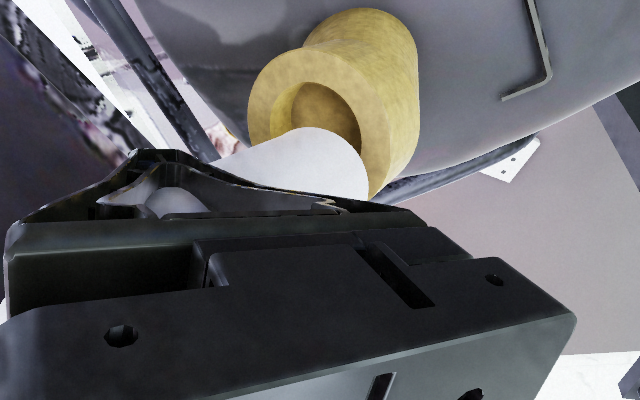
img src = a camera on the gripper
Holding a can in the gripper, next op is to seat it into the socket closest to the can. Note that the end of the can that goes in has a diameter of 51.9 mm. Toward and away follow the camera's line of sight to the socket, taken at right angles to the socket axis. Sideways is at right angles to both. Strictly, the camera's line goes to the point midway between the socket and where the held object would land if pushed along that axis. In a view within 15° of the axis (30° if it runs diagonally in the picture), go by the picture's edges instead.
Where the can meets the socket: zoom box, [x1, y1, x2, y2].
[220, 30, 520, 330]
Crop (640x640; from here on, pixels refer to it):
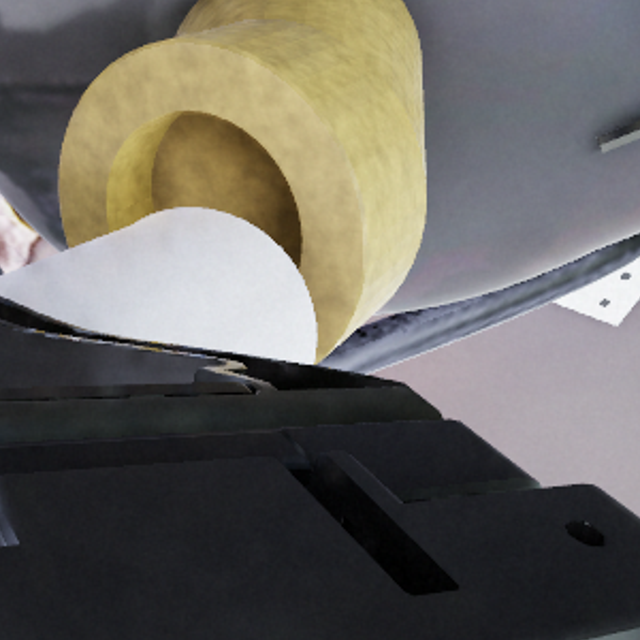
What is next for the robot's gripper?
Tilt the can's back end 12.2° to the far side, pivoting on its leading end. Shift the can 19 mm toward the top of the picture and 2 mm to the far side. Then push it straight in.
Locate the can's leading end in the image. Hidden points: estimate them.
(201, 327)
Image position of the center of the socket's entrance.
(198, 227)
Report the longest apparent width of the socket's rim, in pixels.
232 px
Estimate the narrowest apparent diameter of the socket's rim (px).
185 px
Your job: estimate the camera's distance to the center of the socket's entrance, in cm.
23.1 cm
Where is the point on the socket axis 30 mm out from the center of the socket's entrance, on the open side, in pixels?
(122, 268)
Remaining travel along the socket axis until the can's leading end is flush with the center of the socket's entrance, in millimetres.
21 mm
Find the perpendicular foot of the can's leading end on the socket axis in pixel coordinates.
(147, 254)
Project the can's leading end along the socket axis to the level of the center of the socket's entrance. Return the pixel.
(248, 294)
